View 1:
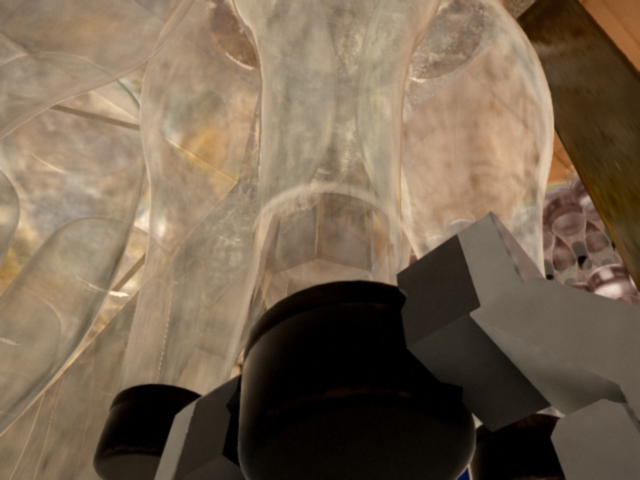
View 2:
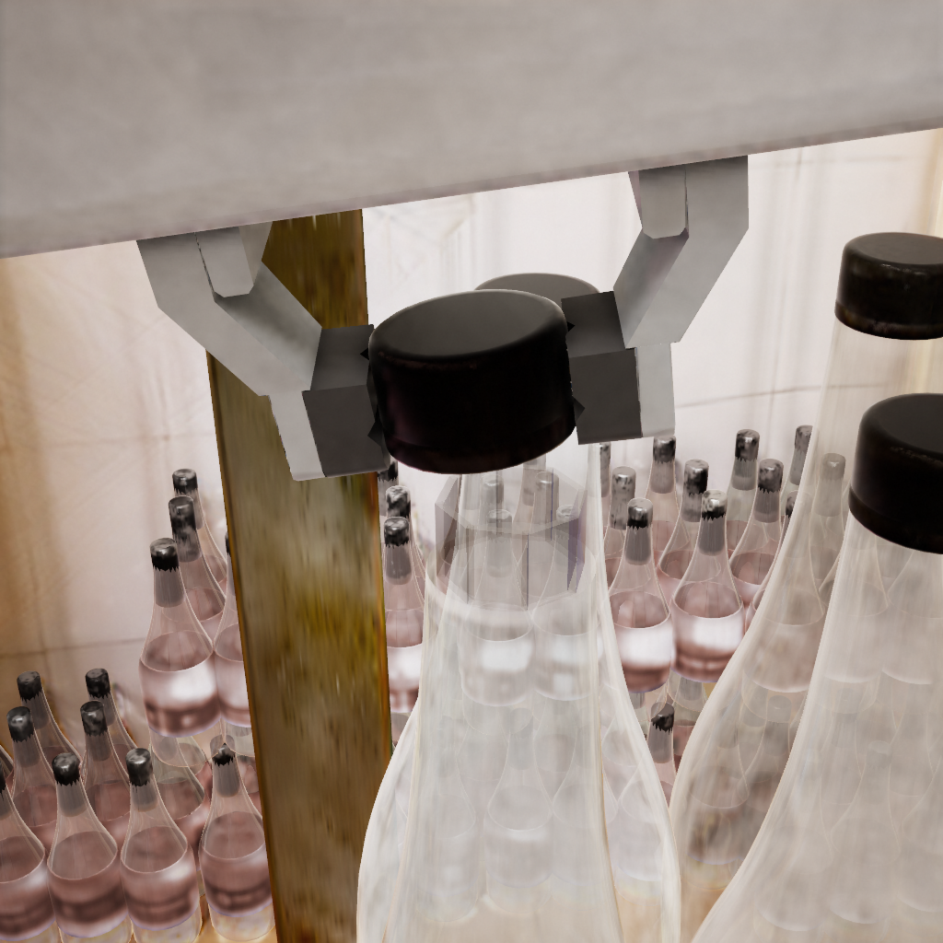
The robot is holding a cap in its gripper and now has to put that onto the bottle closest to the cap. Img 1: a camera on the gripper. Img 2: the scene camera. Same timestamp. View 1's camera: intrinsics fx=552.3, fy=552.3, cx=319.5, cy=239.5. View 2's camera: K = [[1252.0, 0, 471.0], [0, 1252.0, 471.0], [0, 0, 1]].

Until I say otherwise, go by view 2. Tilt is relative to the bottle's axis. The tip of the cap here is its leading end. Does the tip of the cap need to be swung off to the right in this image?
No.
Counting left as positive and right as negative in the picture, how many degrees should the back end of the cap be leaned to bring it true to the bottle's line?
-7°
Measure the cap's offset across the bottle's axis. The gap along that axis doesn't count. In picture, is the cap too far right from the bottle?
No
